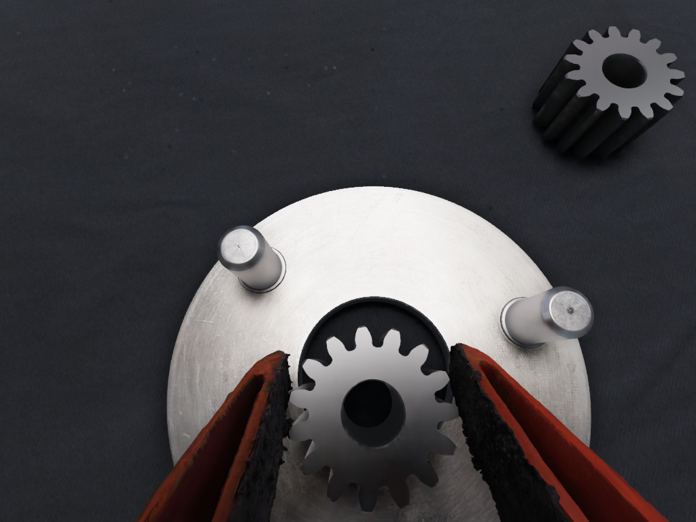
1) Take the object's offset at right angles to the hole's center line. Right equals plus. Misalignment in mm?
-2.9 mm
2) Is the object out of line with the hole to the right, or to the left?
left
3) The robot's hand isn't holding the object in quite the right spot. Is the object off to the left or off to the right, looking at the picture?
It's off to the left.
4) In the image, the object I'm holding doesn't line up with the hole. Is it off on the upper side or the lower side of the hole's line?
lower
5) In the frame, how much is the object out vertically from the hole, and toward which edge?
8.2 mm, toward the bottom edge
